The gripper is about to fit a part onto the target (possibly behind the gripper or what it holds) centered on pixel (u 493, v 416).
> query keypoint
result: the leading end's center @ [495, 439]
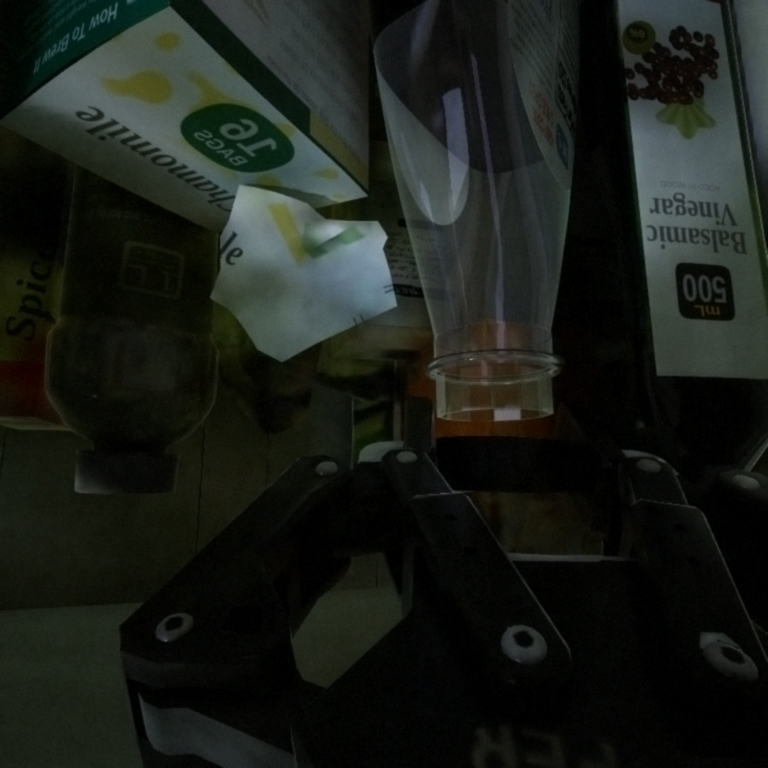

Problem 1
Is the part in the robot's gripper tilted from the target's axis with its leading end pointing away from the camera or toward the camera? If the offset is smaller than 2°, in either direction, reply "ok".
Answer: ok
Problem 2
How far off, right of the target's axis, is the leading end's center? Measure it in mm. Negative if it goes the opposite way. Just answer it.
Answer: 0
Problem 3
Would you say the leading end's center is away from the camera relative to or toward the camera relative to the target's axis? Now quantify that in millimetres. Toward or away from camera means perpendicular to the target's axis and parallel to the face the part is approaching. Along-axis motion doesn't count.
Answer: Can't tell exactly from this view: probably between 3 mm toward and 8 mm away. I'd look again from closer, or from another side.
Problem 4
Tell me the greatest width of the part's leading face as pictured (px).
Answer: 130 px
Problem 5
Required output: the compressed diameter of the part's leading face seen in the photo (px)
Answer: 8 px
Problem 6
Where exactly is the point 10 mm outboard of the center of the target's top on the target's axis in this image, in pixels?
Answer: [494, 450]
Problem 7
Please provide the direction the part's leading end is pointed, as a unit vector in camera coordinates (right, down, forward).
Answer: [0.02, -0.99, 0.16]
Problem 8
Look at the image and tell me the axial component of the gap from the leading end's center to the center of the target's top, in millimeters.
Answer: 6 mm
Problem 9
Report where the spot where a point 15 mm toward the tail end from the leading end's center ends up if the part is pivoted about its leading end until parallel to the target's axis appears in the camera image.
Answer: [497, 490]
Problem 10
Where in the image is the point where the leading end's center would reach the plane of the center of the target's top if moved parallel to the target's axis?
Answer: [495, 418]
